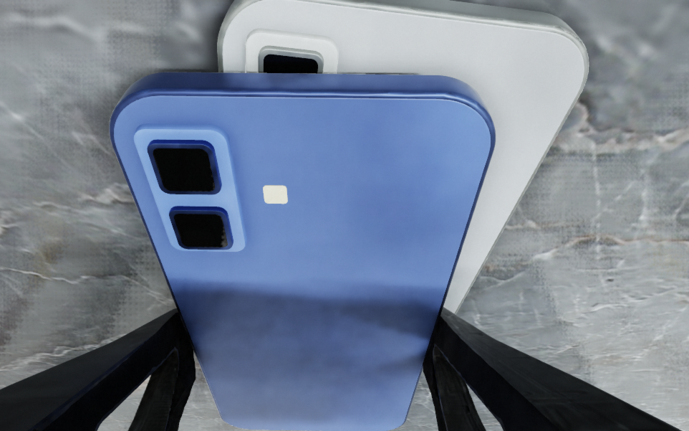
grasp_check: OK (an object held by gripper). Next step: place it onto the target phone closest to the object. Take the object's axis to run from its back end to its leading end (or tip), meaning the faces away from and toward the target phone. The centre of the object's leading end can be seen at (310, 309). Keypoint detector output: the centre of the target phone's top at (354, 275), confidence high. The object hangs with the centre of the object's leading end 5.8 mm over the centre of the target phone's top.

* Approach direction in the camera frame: [0.01, -0.71, 0.70]
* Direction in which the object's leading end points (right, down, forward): [0.02, -0.71, 0.70]
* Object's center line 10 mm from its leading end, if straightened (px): (309, 339)
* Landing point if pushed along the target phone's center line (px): (311, 293)

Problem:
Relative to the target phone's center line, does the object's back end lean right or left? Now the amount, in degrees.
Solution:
0 degrees

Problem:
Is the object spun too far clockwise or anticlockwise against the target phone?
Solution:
anticlockwise

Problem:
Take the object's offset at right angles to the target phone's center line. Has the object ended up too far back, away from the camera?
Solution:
Yes

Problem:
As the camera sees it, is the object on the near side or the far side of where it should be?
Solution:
the far side

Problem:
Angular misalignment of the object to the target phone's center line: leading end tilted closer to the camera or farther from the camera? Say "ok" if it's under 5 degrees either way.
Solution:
ok
